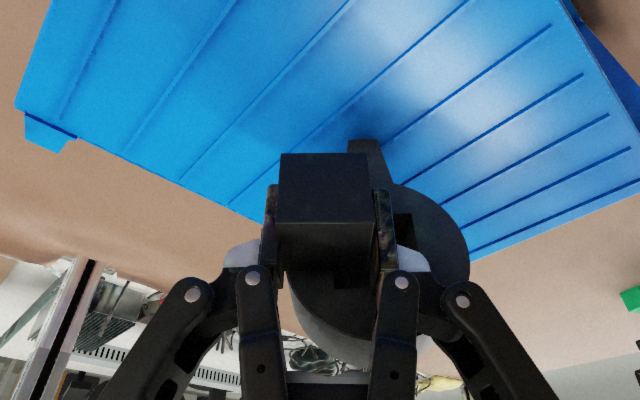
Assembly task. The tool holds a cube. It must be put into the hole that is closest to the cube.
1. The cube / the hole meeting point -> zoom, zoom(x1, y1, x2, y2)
zoom(210, 60, 520, 370)
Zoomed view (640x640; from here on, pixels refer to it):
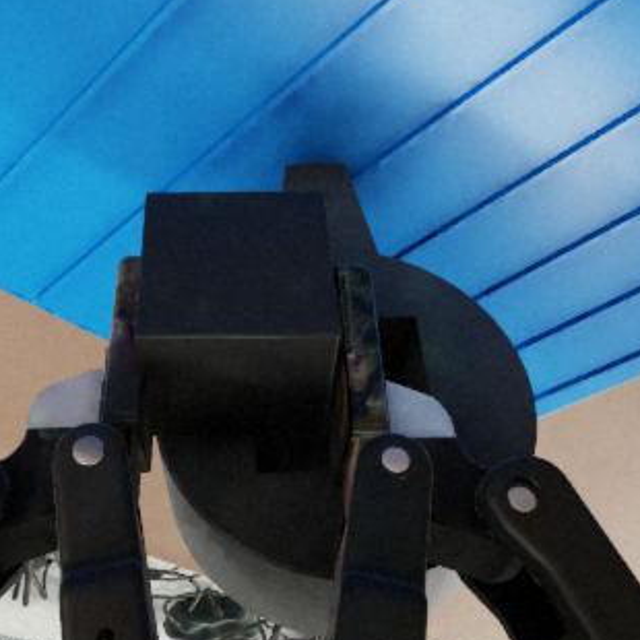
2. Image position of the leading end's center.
[236, 364]
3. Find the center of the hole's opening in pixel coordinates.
[341, 389]
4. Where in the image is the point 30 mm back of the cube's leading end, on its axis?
[235, 275]
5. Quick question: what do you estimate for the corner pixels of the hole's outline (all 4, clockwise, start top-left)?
[250, 321], [415, 316], [445, 468], [255, 472]
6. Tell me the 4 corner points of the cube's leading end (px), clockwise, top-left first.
[159, 301], [311, 299], [323, 435], [150, 437]
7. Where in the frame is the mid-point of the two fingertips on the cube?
[236, 285]
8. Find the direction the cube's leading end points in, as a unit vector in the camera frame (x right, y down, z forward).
[0.01, 0.63, 0.78]
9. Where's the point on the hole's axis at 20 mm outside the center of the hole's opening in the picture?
[348, 335]
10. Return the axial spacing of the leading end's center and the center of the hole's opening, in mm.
2.0 mm
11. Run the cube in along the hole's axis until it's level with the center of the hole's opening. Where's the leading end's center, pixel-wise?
[236, 369]
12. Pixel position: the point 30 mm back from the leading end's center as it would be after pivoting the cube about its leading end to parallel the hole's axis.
[231, 276]
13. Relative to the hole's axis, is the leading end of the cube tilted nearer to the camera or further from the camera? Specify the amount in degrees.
0 deg
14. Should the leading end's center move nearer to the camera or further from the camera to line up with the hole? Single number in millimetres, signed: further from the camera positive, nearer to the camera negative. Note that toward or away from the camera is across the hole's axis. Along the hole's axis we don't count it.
-3.9
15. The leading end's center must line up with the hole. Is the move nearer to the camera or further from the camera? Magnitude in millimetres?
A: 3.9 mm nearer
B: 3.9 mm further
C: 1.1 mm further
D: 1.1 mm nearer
A
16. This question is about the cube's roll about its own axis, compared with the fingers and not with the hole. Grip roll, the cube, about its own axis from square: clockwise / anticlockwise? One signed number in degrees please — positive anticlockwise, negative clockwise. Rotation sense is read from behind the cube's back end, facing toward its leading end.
1
